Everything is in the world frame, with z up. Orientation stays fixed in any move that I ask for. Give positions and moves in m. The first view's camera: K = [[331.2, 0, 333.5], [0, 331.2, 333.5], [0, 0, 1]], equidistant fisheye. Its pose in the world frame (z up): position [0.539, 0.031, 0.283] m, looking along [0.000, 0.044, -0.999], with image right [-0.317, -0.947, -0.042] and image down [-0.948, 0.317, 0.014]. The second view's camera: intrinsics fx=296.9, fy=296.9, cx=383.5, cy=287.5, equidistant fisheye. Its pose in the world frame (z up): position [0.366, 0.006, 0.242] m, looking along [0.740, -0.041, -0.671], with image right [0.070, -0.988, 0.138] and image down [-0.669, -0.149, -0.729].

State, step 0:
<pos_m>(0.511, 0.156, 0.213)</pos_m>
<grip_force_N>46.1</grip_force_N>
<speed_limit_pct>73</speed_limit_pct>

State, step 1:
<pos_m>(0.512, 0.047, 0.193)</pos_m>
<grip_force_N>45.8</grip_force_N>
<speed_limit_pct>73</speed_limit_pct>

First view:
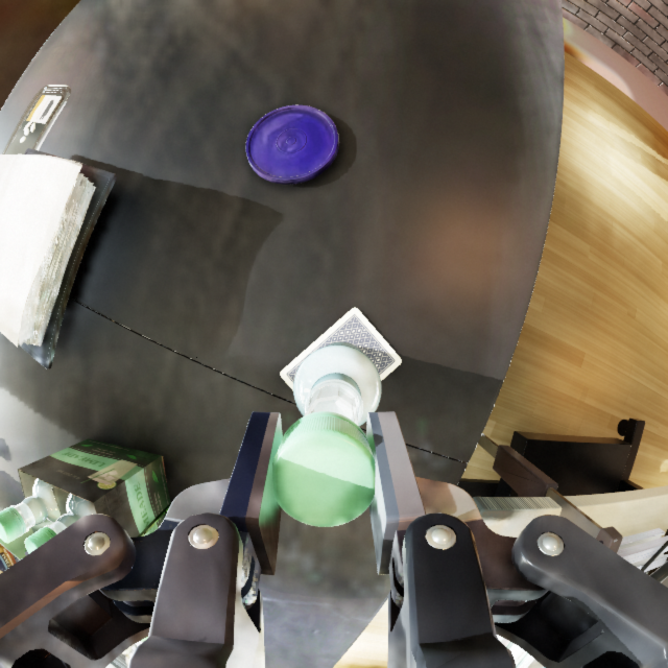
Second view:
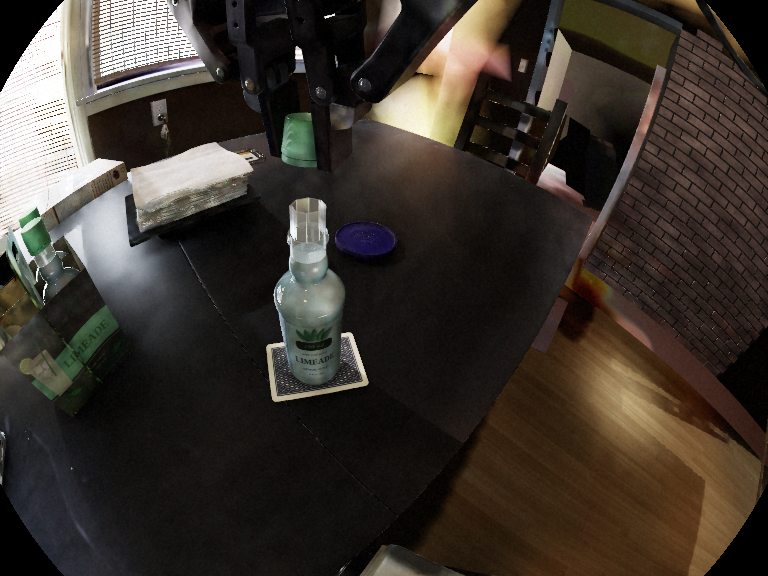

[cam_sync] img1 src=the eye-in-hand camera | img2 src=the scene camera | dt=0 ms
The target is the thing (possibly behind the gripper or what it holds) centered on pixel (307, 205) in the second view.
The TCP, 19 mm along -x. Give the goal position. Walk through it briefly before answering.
Now at (0.512, 0.047, 0.193)
Move by (-0.019, 0.000, 0.000)
x: 0.512 - 0.019 = 0.493
y: 0.047 + 0.000 = 0.047
z: 0.193 + 0.000 = 0.193
=> (0.493, 0.047, 0.193)
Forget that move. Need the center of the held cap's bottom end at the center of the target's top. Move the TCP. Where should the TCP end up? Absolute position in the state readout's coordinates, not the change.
(0.513, 0.046, 0.166)
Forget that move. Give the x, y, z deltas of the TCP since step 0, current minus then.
(0.001, -0.109, -0.020)
